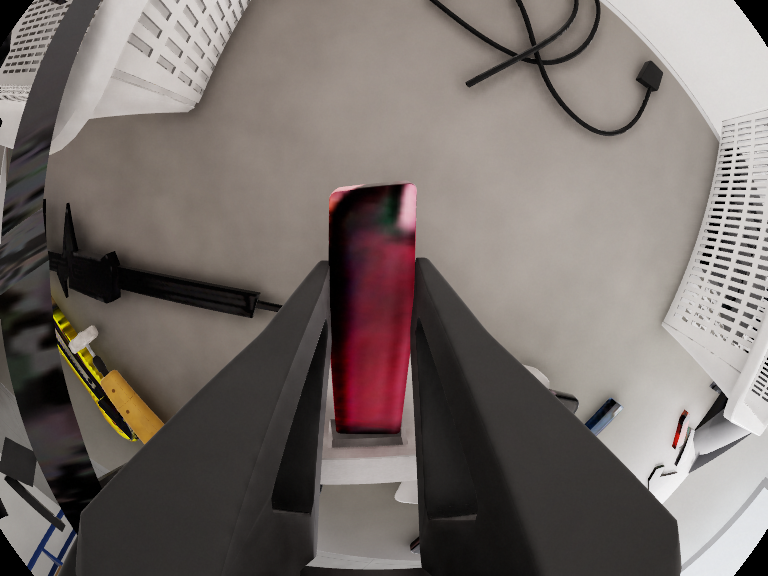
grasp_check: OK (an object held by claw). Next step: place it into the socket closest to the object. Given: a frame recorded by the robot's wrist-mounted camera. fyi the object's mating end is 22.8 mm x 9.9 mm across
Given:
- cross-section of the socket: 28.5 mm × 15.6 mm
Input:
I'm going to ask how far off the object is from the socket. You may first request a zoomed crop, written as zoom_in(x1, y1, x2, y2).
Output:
zoom_in(210, 160, 550, 500)
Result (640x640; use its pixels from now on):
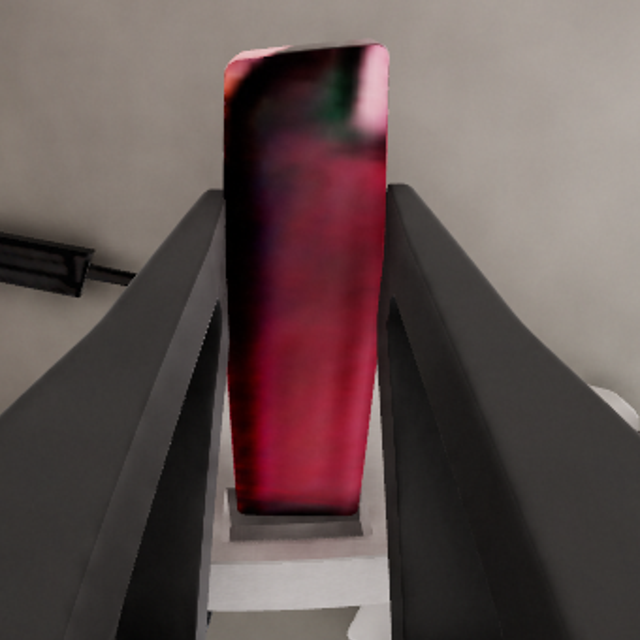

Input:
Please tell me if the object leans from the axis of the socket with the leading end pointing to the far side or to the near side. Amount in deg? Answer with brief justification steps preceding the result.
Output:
Leading end at (297, 499)
50 mm back along its center line: (297, 267)
If it were straight, that would be at (290, 254)
The difference has a component of 11.6 px to the near side
At about 2.23 px/mm, that's 11.6 / 2.23 = 5.2 mm
Its tail end leans asin(5.2 / 50) = 6° that way, so its leading end points to the far side
=> 6° to the far side

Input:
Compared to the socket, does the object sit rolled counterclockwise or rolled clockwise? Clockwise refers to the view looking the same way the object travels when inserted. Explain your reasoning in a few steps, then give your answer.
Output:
Across its leading end, its midline runs from (239, 498) to (355, 498)
Matched to the socket, that would run from (239, 500) to (355, 496)
So it's rolled about 3° clockwise
=> Clockwise

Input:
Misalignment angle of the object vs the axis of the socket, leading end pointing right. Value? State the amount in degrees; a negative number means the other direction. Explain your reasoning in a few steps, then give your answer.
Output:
Leading end at (297, 499)
50 mm back along its center line: (297, 267)
If it were straight, that would be at (290, 254)
The difference has a component of 6.1 px right
At about 6.66 px/mm, that's 6.1 / 6.66 = 0.9 mm
Its tail end leans asin(0.9 / 50) = 1° that way, so its leading end points left
=> -1

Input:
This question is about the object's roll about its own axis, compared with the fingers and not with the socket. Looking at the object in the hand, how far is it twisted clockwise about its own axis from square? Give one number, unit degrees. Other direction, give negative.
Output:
0
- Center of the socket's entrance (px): (295, 512)
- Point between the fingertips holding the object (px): (305, 219)
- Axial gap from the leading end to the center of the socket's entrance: 3.3 mm
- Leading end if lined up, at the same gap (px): (295, 499)
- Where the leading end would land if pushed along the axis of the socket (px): (298, 511)
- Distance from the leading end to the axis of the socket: 0.5 mm
